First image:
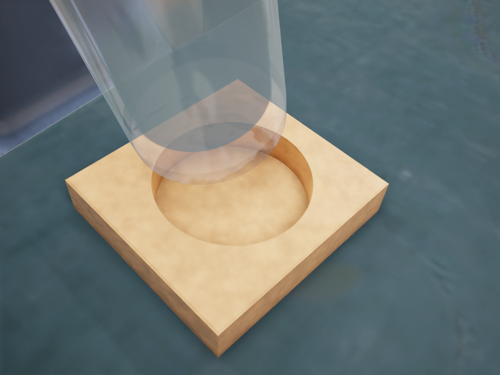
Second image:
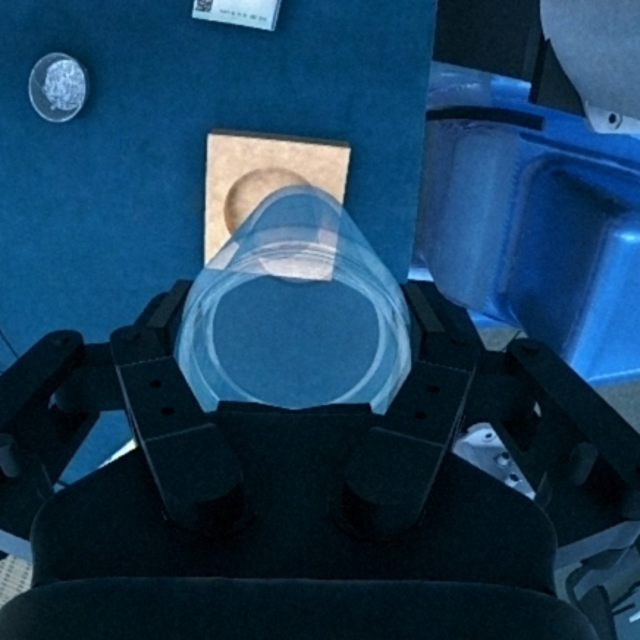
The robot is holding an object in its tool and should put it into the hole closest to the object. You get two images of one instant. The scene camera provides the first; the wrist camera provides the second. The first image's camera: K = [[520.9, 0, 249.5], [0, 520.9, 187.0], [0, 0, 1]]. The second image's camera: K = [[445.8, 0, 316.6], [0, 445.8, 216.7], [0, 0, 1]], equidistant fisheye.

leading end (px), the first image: [208, 117]
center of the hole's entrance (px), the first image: [232, 177]
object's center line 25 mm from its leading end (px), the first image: [195, 77]
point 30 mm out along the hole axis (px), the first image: [234, 127]
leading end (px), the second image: [300, 234]
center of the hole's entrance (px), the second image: [272, 215]
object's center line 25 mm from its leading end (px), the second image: [299, 242]
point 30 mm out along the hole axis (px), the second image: [268, 232]
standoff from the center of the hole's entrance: 18.8 mm
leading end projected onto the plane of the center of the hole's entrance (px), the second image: [300, 223]
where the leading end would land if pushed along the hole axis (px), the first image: [208, 148]
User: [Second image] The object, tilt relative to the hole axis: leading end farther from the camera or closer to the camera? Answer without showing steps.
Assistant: farther
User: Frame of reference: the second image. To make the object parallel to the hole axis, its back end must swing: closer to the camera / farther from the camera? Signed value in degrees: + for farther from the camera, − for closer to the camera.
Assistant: 14.1
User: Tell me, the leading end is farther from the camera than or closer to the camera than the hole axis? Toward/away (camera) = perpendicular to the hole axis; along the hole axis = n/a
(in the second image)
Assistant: farther
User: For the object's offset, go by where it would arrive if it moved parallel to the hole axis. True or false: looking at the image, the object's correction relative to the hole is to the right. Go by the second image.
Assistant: False
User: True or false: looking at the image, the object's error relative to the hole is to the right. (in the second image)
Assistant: True
